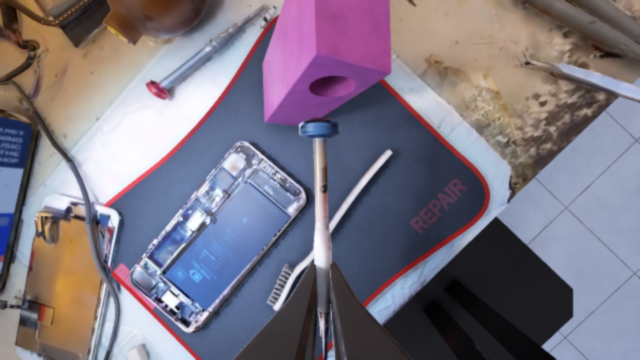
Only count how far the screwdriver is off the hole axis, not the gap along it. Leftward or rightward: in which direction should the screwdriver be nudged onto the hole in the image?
Rightward

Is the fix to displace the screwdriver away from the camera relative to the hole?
Yes

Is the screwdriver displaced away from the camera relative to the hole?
No

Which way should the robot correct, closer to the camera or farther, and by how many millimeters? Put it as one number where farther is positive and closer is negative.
+4 mm

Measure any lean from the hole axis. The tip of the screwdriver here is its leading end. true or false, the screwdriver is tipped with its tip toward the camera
true

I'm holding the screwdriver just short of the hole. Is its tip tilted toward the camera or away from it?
Toward the camera.
